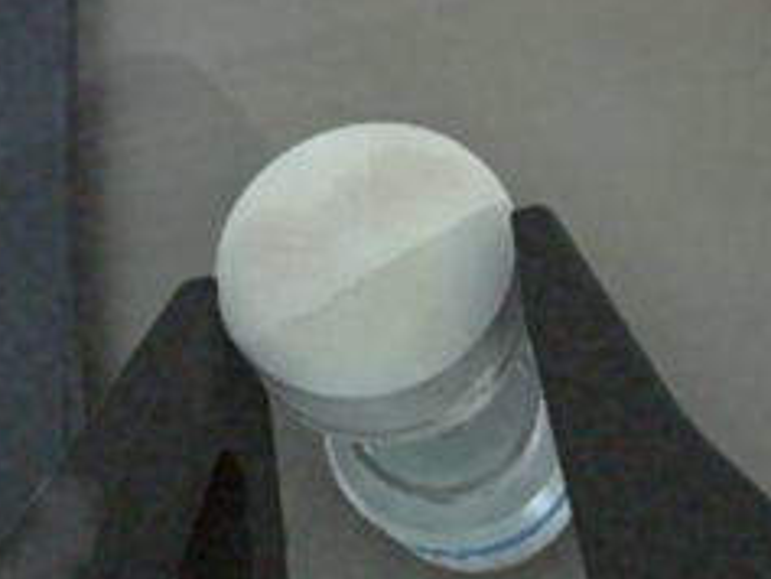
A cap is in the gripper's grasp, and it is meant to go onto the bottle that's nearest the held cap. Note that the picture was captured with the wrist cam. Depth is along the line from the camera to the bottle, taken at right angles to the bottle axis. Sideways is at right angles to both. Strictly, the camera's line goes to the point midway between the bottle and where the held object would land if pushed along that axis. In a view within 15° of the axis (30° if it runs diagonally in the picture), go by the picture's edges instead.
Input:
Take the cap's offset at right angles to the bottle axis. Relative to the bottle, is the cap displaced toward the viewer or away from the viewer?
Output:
Away from the viewer

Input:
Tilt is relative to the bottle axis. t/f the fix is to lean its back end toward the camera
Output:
true

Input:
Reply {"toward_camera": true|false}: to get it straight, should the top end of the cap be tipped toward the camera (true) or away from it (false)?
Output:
{"toward_camera": true}
